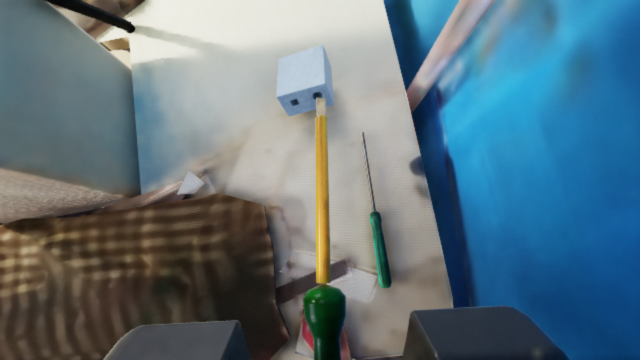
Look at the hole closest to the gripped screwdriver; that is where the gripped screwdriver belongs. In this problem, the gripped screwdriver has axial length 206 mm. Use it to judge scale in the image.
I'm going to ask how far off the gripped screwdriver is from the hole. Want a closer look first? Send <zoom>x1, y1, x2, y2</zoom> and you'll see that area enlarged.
<zoom>280, 50, 380, 150</zoom>
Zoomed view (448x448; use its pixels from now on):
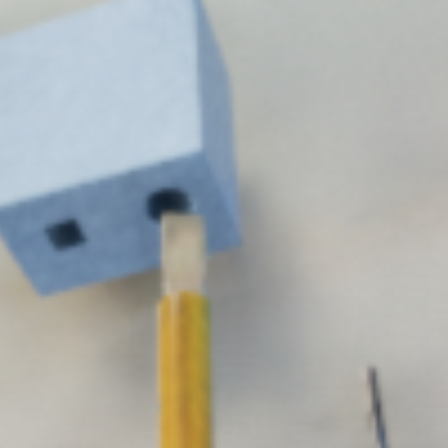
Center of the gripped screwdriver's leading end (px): (183, 215)
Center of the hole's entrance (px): (170, 207)
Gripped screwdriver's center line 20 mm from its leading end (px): (188, 334)
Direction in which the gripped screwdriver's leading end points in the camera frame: [-0.03, -0.94, 0.33]
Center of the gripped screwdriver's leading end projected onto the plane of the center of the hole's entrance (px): (182, 190)
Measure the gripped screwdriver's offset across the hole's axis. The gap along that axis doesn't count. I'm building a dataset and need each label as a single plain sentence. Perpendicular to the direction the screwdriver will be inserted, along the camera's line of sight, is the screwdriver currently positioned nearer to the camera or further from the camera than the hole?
It is positioned nearer to the camera.
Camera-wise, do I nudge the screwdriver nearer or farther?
farther
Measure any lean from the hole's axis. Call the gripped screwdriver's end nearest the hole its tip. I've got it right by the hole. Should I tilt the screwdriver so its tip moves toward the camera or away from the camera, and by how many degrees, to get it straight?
Tip away from the camera, 9.4°
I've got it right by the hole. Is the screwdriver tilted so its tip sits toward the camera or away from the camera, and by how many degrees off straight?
Tip toward the camera, 9.4°
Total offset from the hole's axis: 3.7 mm
